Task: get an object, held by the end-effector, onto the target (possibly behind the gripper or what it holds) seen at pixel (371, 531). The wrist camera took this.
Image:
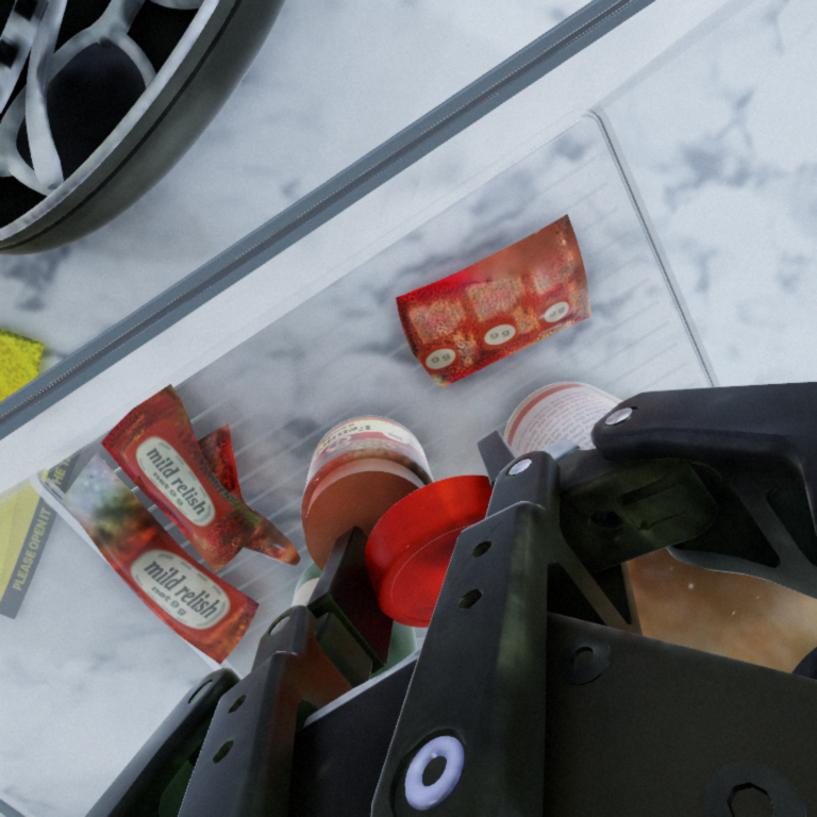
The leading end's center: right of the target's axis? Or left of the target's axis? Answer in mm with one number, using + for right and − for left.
20.3
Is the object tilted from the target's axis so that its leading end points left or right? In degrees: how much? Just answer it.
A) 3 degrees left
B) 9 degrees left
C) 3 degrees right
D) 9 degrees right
B
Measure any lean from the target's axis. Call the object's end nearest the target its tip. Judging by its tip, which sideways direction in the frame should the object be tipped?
Right
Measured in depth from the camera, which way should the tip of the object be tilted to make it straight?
Away from the camera
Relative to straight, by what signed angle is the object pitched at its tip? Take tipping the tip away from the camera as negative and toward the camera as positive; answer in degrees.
+21°
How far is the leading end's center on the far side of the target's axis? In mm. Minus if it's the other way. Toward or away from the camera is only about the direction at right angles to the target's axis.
-3.3
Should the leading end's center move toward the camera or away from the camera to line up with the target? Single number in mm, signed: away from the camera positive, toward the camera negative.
3.3
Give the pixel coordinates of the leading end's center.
(445, 536)
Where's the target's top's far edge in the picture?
(382, 587)
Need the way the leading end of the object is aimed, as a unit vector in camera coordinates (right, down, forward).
[-0.30, -0.56, 0.77]
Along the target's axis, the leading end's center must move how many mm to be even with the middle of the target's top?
15.0 mm
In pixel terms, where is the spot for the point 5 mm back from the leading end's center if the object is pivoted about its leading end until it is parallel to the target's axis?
(448, 546)
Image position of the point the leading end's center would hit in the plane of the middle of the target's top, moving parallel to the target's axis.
(436, 509)
